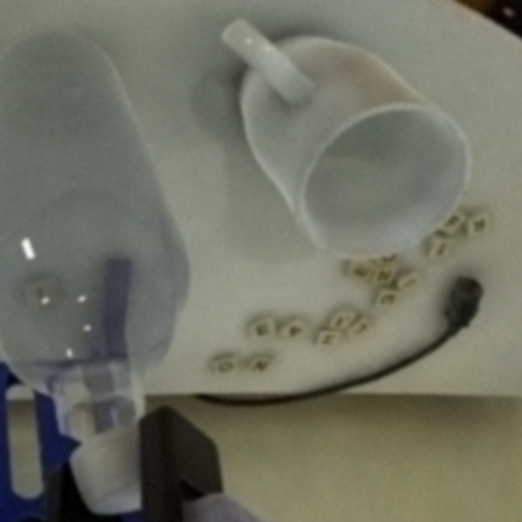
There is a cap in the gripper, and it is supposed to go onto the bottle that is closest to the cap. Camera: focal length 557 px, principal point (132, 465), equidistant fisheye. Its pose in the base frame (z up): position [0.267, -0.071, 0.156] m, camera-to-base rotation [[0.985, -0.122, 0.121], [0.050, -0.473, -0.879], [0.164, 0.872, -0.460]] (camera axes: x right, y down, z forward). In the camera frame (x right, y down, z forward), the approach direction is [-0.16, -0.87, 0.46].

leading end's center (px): (124, 447)
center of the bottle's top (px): (101, 418)
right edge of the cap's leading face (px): (178, 432)
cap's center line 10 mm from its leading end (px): (136, 484)
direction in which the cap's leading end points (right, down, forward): [-0.27, -0.91, 0.32]
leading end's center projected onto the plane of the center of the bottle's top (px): (121, 429)
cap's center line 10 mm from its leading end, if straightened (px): (131, 483)
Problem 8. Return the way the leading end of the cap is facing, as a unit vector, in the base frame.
[-0.12, 0.13, -0.98]
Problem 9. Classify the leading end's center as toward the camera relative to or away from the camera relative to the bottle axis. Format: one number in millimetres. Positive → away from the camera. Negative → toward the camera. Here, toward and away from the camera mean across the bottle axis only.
6.9
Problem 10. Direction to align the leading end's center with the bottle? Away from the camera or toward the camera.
toward
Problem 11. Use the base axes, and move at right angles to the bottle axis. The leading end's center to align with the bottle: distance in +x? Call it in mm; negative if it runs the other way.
-5.1
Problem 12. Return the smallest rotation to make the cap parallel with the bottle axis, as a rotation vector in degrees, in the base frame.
[-8, -7, 0]
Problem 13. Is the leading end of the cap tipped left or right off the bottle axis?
left
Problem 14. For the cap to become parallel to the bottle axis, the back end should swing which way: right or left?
left
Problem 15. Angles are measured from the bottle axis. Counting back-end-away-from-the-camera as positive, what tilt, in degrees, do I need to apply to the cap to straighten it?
-8 degrees
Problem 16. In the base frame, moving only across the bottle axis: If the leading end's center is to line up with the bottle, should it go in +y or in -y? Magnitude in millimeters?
+y, 6.4 mm
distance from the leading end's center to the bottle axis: 8.2 mm
